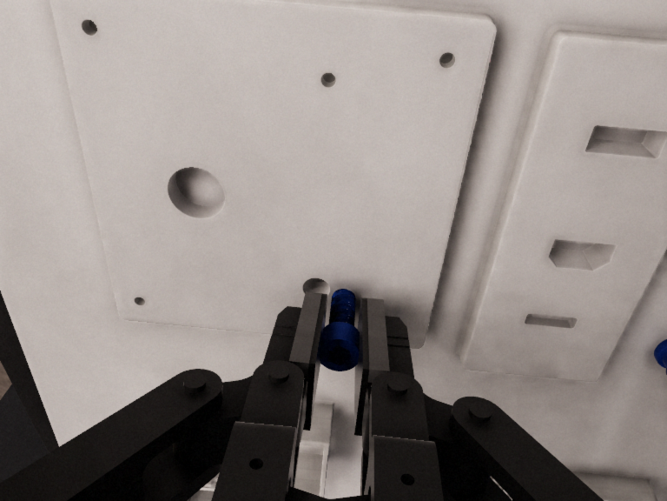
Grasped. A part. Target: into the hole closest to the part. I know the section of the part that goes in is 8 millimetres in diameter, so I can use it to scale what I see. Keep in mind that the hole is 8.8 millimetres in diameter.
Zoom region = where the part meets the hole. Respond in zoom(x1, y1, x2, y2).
zoom(260, 230, 410, 380)
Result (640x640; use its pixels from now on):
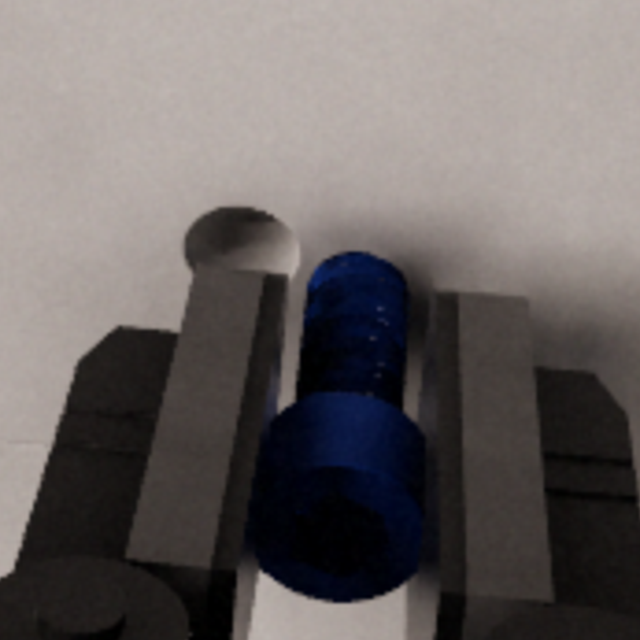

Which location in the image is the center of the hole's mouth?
x=241, y=252

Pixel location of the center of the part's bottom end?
x=358, y=289

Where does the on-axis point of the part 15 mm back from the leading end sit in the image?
x=348, y=412

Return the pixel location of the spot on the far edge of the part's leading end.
x=353, y=330

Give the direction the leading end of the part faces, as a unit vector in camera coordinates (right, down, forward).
[0.07, -0.52, 0.85]

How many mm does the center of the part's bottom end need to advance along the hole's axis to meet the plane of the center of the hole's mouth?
1.5 mm

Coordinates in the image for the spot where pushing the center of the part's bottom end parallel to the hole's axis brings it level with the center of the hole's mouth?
x=359, y=277

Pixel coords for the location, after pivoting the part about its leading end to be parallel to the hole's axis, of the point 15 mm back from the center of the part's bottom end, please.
x=347, y=422

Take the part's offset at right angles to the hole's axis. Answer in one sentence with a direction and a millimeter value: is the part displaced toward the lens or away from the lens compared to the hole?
It is displaced 1.1 mm away from the lens.

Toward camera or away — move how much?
1.1 mm toward the camera.

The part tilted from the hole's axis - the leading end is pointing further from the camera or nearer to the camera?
Further

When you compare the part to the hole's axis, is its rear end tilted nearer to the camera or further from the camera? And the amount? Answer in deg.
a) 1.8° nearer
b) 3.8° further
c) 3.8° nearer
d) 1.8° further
c
